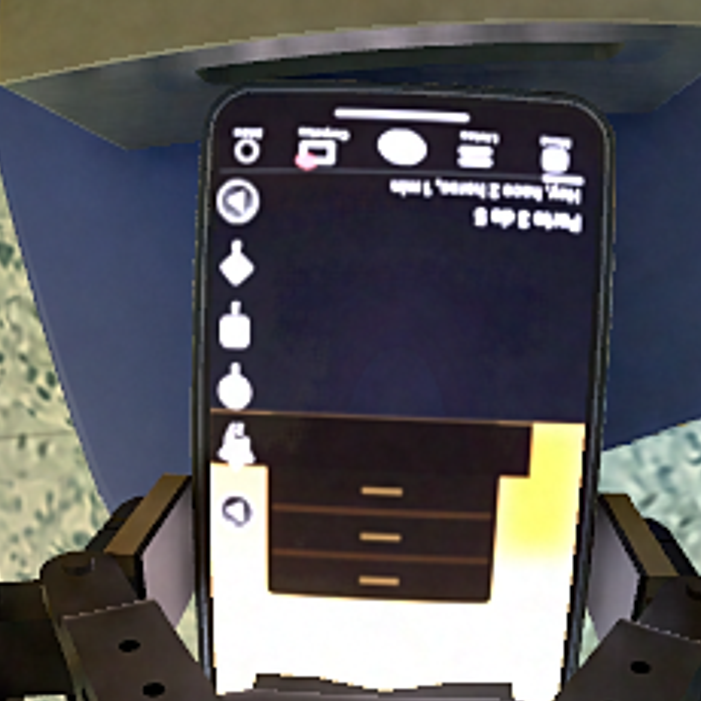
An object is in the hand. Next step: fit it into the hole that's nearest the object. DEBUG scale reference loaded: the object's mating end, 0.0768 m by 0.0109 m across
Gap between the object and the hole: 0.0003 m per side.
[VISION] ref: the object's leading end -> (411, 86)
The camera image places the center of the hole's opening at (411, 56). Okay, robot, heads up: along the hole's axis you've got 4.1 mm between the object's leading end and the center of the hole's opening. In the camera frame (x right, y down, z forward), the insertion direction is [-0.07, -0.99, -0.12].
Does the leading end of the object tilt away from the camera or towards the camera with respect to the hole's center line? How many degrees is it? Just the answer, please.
0°
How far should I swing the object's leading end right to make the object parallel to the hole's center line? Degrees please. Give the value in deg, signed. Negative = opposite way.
-7
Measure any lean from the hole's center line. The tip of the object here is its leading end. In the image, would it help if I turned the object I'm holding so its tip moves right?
No
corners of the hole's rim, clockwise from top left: (191, 69), (629, 42), (612, 60), (207, 86)
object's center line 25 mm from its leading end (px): (405, 217)
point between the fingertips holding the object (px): (393, 524)
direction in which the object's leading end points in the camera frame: [0.04, -0.99, -0.12]
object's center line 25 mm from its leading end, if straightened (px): (421, 217)
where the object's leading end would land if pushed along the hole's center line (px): (410, 65)
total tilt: 7°
